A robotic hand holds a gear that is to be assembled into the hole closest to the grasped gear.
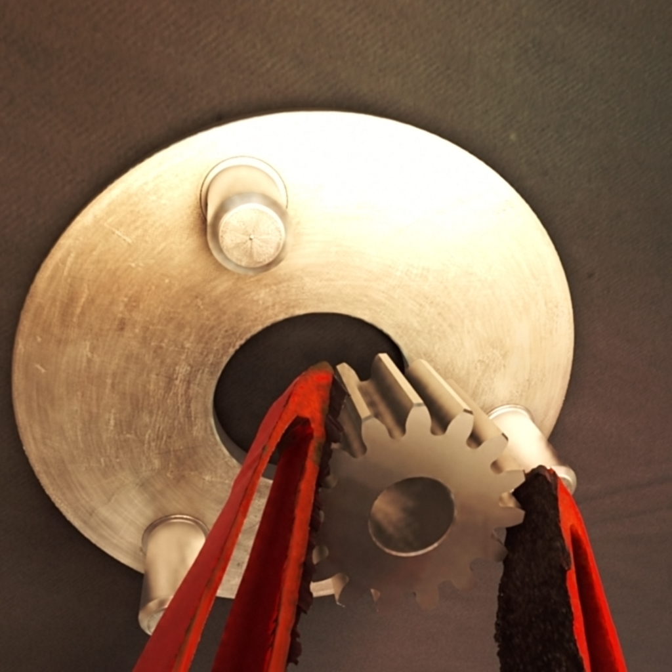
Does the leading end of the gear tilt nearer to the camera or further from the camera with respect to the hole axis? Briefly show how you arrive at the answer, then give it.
If it were straight, the gear would be seen about 40° from end-on
It's seen about 31° from end-on
Its back end leans 40 - 31 = 9° nearer to the camera, so its leading end points further from the camera
Answer: further
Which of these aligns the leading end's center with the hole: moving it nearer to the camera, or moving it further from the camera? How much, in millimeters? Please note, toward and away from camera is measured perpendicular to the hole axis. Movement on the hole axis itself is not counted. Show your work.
Leading end at (378, 447), hole at (316, 406)
Gap along the axis ≈ 23.1 mm
Pushed straight in, it lands at (355, 390)
Its miss has a component of 2.5 px nearer to the camera
Scale that way ≈ 3.33 px/mm
Offset = 2.5 / 3.33 = 0.8 mm
Answer: further, 0.8 mm
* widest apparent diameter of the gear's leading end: 198 px
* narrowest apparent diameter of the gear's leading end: 171 px
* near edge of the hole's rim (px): (284, 319)
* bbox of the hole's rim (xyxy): [212, 313, 413, 486]
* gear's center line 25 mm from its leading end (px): (412, 515)
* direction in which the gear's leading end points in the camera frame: [-0.17, -0.30, 0.94]
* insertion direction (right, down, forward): [-0.18, -0.45, 0.88]
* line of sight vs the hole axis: 35°
